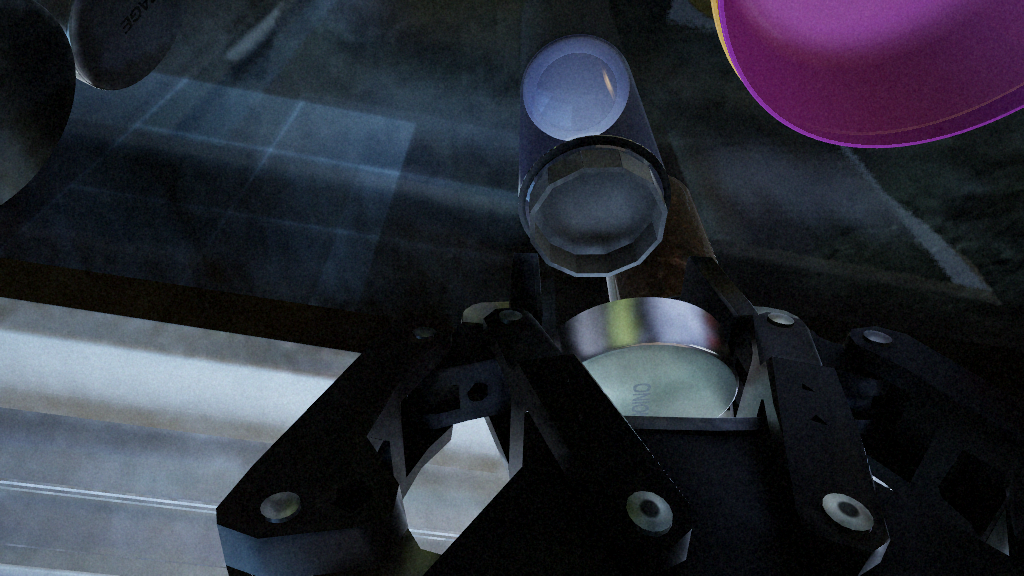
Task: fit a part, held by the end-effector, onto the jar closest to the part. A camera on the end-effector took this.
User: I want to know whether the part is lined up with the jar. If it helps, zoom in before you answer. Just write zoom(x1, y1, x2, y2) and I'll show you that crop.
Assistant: zoom(430, 90, 770, 430)
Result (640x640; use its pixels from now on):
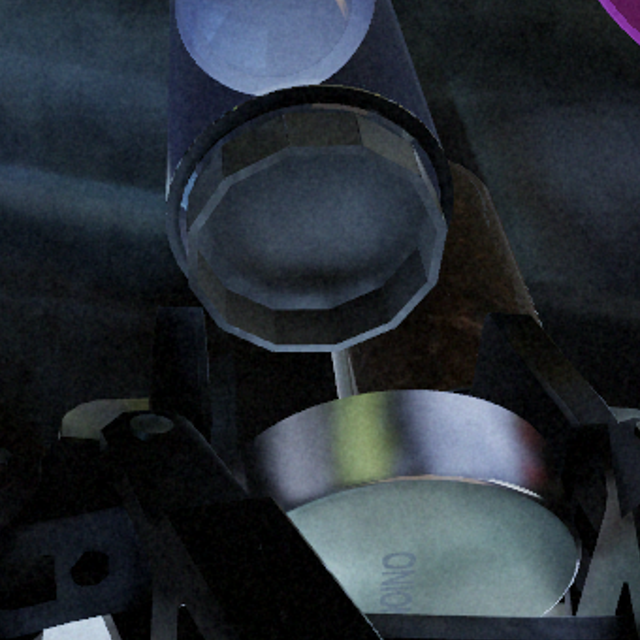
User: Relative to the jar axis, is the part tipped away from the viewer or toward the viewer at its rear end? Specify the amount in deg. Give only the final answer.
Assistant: 5° away
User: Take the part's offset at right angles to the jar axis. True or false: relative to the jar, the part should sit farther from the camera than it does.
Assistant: False
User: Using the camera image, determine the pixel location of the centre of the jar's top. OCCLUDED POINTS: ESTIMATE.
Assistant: (314, 257)
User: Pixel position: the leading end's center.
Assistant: (381, 500)
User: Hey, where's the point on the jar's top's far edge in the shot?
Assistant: (331, 352)
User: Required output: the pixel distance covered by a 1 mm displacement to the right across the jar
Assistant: 7.0
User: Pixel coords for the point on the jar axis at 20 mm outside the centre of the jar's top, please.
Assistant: (328, 349)
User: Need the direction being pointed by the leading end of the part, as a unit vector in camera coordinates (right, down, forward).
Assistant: [0.00, -0.74, 0.68]
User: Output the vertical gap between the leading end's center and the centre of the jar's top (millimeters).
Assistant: 34
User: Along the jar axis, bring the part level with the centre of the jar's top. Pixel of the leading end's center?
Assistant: (350, 328)
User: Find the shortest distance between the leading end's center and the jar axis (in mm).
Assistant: 15
